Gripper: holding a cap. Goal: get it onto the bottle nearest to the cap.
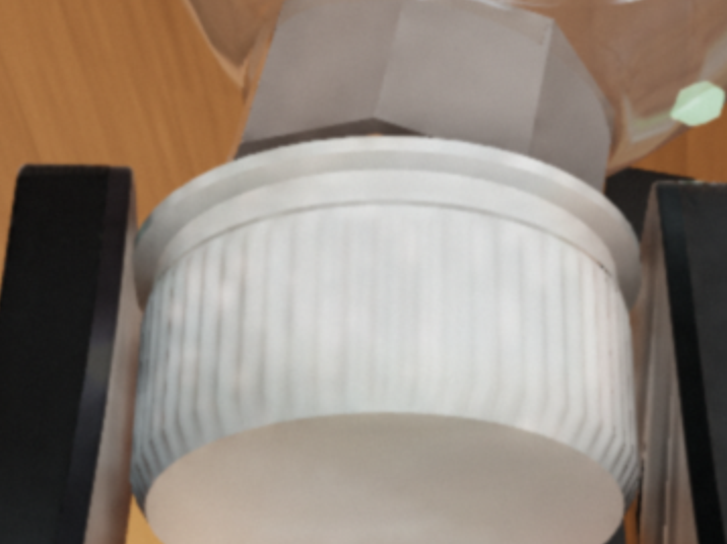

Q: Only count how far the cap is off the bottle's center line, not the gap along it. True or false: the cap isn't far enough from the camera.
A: True
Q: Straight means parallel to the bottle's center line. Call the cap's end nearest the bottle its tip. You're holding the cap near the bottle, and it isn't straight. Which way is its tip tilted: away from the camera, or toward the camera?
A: toward
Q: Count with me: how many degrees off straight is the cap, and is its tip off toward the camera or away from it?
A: 3 degrees, toward the camera.
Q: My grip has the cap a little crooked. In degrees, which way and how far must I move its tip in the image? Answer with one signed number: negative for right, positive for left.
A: -11°
